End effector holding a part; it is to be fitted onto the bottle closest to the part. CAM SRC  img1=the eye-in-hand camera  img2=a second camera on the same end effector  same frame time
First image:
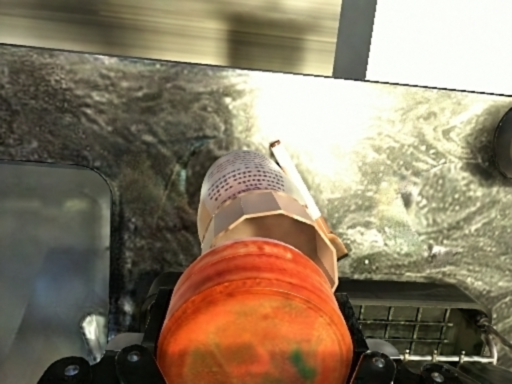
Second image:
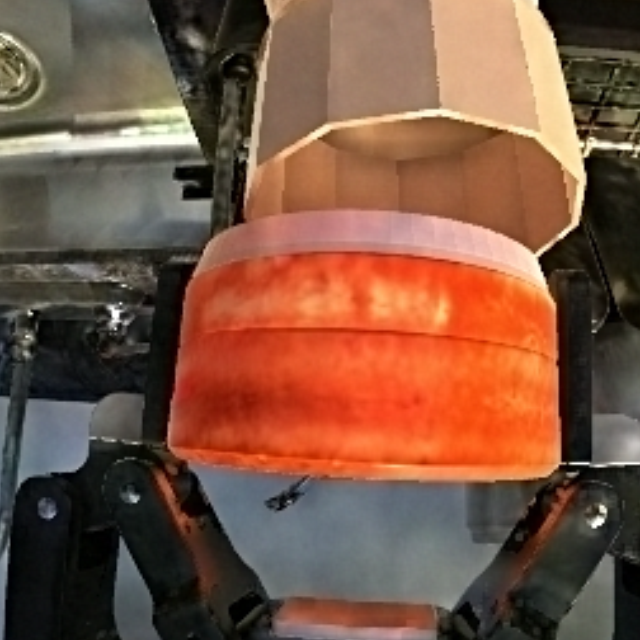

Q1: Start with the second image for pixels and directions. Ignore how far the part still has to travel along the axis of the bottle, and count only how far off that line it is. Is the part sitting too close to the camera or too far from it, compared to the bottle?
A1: Too far

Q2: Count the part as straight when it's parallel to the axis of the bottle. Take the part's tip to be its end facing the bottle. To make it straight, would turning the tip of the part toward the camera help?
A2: No

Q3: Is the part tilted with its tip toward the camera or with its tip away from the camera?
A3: It's tilted 8° with its tip toward the camera.

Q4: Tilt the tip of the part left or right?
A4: Left

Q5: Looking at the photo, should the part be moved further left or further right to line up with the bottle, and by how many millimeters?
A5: Further right, 8.7 mm

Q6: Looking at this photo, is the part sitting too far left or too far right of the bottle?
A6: It's sitting too far left.
